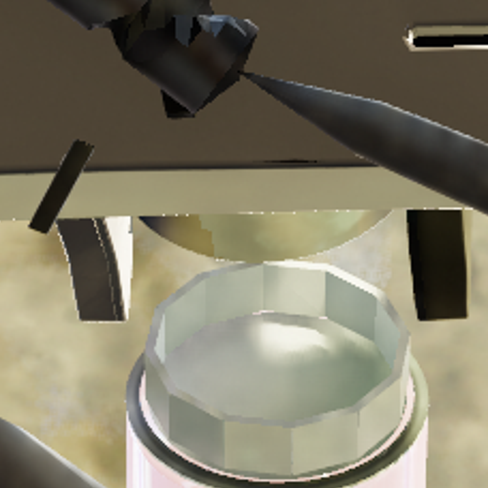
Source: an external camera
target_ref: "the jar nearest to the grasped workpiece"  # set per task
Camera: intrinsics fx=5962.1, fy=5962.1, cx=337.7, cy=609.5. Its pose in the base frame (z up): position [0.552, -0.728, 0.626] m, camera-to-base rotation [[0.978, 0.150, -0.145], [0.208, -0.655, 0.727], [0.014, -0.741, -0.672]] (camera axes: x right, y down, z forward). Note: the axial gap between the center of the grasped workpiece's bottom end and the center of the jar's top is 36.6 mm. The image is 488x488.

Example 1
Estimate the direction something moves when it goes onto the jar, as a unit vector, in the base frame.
[0.00, 0.00, -1.00]
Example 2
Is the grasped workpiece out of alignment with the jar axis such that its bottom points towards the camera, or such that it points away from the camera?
Away
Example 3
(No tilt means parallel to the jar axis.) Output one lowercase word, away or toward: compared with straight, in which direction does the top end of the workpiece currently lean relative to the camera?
toward
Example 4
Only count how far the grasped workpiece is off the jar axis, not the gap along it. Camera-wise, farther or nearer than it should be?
Nearer
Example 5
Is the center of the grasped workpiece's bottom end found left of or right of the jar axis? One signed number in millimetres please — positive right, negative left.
-1.4
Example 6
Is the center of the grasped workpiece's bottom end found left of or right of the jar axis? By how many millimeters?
1.4 mm left
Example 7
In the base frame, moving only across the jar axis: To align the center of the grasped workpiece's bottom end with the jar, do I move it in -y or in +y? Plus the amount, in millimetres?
2.3 mm +y
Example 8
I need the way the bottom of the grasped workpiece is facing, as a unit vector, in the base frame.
[0.05, 0.19, -0.98]
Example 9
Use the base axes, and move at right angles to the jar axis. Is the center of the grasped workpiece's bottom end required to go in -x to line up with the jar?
No
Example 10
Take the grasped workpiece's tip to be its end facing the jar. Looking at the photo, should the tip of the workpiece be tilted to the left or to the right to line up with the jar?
To the left.
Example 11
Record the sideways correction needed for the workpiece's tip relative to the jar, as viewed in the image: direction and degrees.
Left, 5°
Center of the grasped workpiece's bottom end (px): [268, 144]
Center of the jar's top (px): [277, 341]
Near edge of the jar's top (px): [276, 427]
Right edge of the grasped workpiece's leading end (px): [427, 136]
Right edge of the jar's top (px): [409, 342]
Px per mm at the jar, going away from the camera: 4.5
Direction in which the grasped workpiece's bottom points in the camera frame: [0.07, 0.61, 0.79]
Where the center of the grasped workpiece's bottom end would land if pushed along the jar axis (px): [267, 350]
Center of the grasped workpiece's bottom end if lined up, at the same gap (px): [279, 135]
